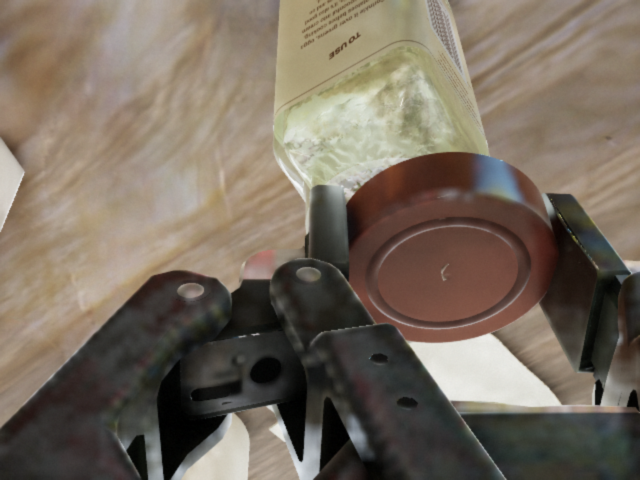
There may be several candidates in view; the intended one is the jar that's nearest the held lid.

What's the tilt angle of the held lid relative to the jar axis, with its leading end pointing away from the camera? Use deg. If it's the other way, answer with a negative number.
0
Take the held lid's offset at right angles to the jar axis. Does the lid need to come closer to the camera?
No.
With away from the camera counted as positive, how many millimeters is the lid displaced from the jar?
-2 mm
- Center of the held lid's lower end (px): (440, 233)
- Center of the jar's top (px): (391, 224)
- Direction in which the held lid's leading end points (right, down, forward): [-0.01, -0.71, 0.70]
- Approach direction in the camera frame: [-0.01, -0.71, 0.71]
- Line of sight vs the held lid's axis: 46 degrees
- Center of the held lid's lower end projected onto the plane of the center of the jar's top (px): (436, 212)
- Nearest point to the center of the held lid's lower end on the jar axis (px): (393, 246)
